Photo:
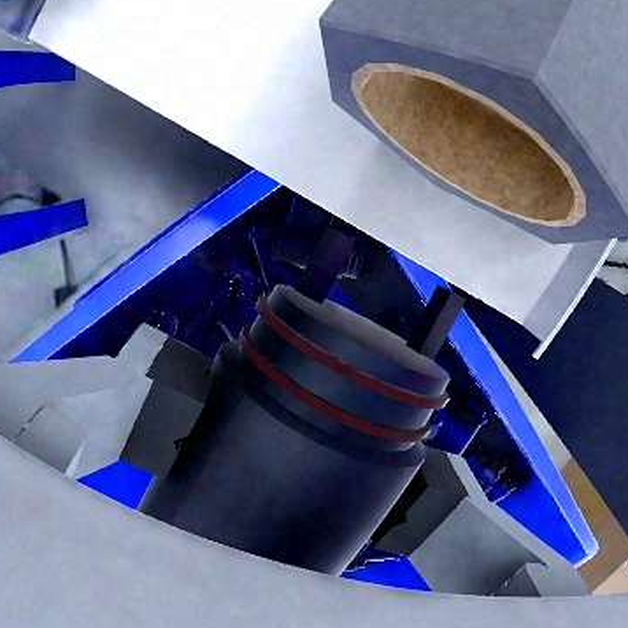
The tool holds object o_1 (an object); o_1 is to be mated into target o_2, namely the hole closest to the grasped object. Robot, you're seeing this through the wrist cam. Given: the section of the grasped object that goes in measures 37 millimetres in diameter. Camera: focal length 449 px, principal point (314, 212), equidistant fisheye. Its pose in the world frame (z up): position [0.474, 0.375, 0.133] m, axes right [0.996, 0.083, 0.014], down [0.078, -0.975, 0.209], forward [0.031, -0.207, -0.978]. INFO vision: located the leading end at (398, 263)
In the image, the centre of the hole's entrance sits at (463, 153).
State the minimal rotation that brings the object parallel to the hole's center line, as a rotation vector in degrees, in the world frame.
[1, -2, -5]
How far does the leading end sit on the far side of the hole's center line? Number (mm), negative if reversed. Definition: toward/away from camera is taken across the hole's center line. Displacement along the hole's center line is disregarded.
7.6
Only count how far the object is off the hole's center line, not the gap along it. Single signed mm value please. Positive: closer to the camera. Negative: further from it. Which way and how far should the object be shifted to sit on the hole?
7.6
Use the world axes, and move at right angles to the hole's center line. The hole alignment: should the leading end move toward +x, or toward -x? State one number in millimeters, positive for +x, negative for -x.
-1.9
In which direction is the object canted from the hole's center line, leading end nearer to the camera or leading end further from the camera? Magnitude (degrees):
Further, 0.3 degrees
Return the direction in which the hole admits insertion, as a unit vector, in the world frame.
[0.49, 0.85, -0.20]
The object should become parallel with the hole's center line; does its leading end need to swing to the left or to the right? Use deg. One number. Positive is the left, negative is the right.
-5.5
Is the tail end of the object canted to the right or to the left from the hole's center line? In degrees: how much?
Right, 5.5 degrees
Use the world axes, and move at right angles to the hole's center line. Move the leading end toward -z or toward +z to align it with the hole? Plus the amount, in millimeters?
+z, 6.8 mm
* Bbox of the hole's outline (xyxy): [359, 71, 574, 221]
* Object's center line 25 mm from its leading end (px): (329, 388)
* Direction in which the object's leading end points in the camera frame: [0.47, -0.88, 0.06]
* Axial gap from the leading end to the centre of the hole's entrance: 20.4 mm
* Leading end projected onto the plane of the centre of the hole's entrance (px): (459, 166)
